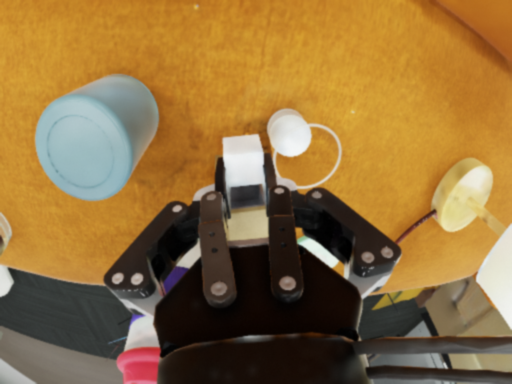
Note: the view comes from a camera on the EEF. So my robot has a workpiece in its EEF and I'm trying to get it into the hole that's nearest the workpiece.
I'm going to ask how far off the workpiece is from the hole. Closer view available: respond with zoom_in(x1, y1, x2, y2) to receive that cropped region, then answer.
zoom_in(180, 110, 310, 240)
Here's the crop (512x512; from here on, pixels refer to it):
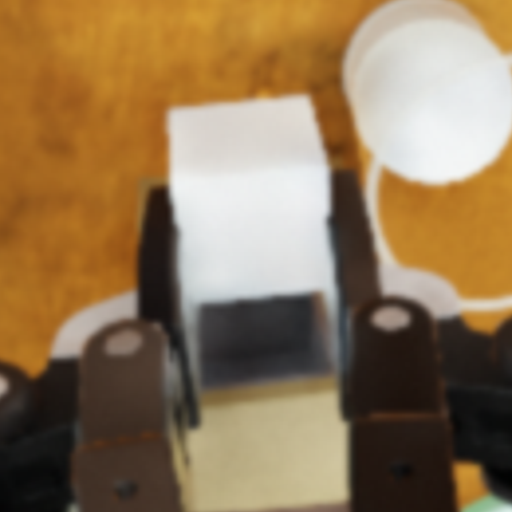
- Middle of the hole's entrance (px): x=252, y=337
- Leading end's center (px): x=254, y=255
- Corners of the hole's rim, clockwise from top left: x=181, y=307, x=310, y=292, x=331, y=370, x=187, y=388
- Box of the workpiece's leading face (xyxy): [183, 210, 332, 306]
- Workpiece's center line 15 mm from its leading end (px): x=247, y=183
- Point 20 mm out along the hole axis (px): x=244, y=246
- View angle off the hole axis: 54 degrees
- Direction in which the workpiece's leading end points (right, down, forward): [0.04, 0.77, 0.64]
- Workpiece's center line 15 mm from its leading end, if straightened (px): x=247, y=179
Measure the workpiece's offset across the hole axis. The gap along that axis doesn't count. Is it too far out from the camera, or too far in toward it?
Too far in toward the camera, 4 mm.
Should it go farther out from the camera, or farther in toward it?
Farther out from the camera, 4 mm.
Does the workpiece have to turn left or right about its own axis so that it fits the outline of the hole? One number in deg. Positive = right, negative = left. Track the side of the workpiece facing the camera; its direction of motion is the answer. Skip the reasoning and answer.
1
